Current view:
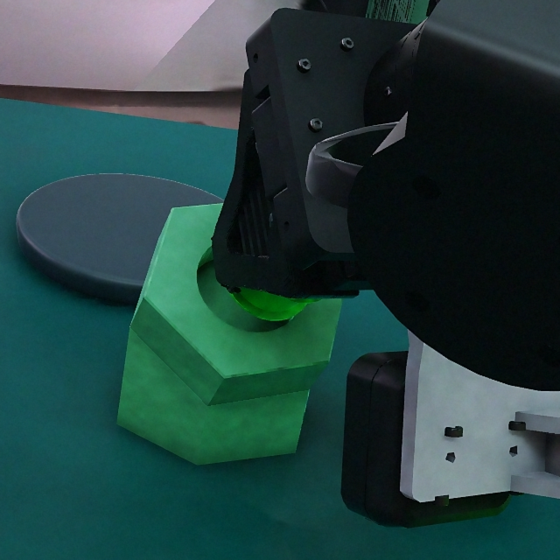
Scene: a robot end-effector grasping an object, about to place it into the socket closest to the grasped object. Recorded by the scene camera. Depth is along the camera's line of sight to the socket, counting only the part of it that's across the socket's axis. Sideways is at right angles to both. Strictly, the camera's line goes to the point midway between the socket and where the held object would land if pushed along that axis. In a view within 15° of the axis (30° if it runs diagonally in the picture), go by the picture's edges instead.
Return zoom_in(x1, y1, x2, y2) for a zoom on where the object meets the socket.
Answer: zoom_in(170, 160, 390, 380)
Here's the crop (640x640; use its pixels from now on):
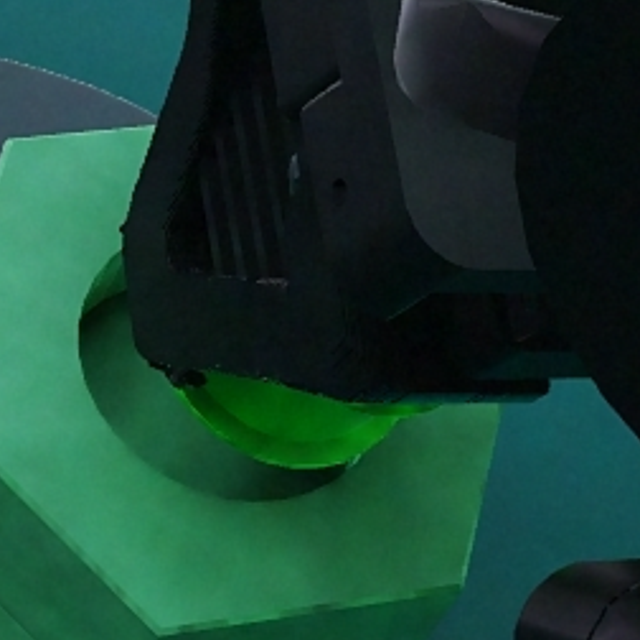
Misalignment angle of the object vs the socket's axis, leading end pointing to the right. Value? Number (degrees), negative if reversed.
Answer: -15
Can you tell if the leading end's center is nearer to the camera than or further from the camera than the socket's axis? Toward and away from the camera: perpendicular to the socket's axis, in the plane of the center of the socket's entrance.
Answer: further
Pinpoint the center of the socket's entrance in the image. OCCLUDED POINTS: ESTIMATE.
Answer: [233, 359]
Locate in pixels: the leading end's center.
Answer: [273, 324]
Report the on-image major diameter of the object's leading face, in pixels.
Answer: 309 px
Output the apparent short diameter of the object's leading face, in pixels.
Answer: 246 px
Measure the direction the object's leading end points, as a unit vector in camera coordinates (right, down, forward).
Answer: [-0.51, 0.33, 0.80]
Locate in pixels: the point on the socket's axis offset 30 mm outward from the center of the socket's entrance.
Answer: [314, 218]
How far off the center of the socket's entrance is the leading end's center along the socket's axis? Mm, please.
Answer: 7.3 mm
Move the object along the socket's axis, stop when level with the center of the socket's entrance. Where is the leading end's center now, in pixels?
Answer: [254, 356]
